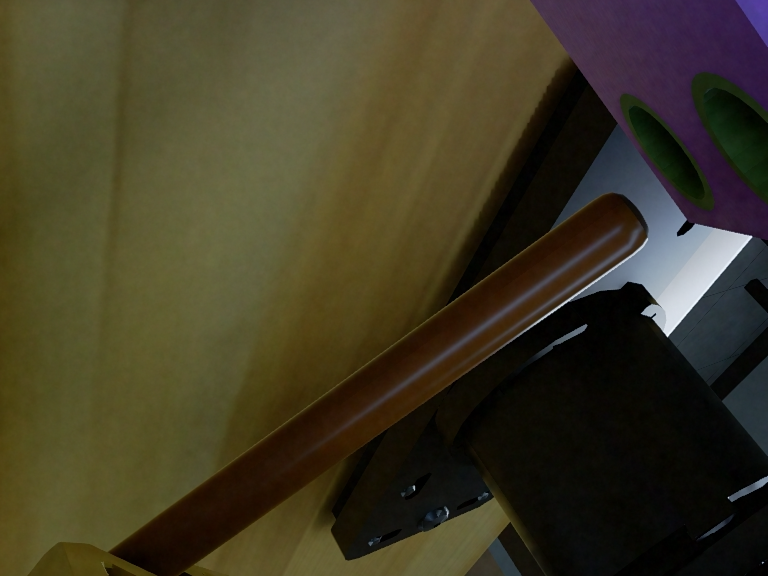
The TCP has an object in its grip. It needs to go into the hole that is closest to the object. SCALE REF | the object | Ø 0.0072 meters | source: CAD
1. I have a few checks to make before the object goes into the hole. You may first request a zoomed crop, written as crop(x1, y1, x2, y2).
crop(390, 30, 760, 400)
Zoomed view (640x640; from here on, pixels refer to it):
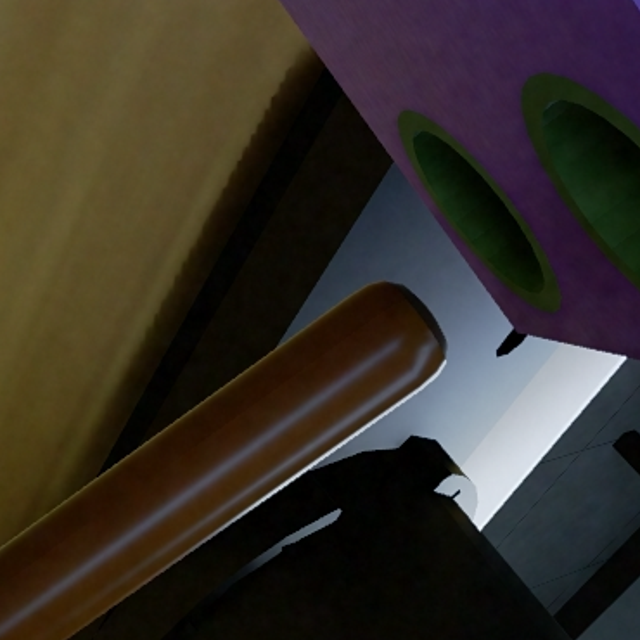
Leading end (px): (427, 312)
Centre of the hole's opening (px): (476, 212)
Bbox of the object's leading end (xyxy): [393, 268, 462, 357]
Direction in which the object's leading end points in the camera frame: [0.80, -0.59, -0.11]
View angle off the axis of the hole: 76°
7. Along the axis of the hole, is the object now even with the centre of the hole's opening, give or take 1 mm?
No
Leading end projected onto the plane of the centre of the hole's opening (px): (489, 266)
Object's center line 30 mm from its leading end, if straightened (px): (38, 599)
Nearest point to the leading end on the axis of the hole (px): (410, 261)
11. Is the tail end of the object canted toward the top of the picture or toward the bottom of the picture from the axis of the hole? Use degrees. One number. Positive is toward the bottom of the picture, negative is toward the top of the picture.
-1
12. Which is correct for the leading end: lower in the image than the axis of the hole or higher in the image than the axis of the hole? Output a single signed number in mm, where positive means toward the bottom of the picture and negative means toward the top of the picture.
3.0
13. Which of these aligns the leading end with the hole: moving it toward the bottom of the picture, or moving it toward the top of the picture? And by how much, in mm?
Up, 3.0 mm
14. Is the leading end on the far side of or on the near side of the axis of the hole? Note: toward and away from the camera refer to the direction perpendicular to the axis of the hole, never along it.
Far side
